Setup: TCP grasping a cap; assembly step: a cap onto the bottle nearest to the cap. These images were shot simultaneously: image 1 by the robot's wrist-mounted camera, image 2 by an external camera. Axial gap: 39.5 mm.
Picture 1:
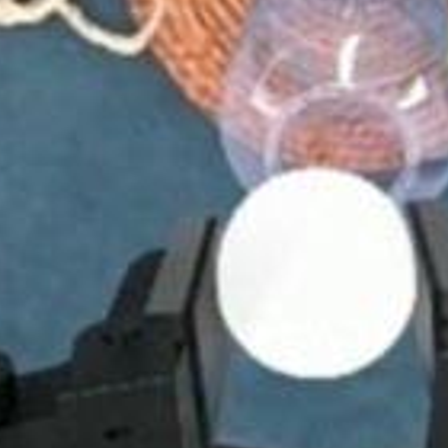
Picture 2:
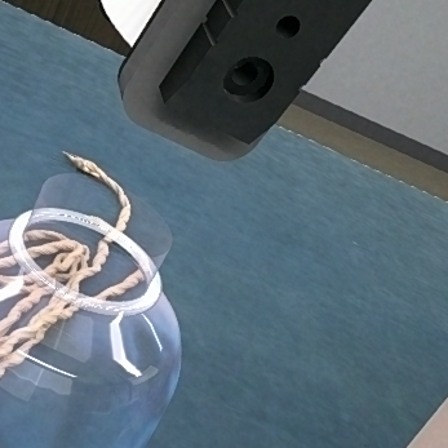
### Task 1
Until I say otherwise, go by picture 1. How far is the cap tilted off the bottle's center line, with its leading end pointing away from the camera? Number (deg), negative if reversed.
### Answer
+16
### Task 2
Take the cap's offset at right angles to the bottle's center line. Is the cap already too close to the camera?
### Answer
No
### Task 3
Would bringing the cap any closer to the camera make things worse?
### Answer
No
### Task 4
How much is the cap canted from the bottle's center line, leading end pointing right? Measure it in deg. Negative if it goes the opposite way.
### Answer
-1
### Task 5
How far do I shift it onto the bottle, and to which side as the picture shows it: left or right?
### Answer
3 mm to the right
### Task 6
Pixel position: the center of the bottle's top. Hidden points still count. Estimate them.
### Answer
(341,156)
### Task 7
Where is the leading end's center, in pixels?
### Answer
(317,263)
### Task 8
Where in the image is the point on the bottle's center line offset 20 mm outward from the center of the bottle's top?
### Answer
(337,203)
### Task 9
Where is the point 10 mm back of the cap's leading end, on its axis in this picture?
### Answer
(316,279)
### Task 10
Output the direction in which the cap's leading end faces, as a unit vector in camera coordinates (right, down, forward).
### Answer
[-0.03, -0.10, 0.99]
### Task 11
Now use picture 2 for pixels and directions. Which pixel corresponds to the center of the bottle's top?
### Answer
(87,255)
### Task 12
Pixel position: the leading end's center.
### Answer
(174,57)
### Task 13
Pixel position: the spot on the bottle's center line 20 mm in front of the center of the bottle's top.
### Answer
(131,165)
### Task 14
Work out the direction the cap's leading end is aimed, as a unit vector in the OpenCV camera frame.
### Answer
[-0.61, 0.65, 0.46]
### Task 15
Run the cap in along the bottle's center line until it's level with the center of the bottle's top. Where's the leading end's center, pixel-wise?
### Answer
(83,246)
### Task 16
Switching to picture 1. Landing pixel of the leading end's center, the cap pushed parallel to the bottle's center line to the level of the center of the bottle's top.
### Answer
(328,159)
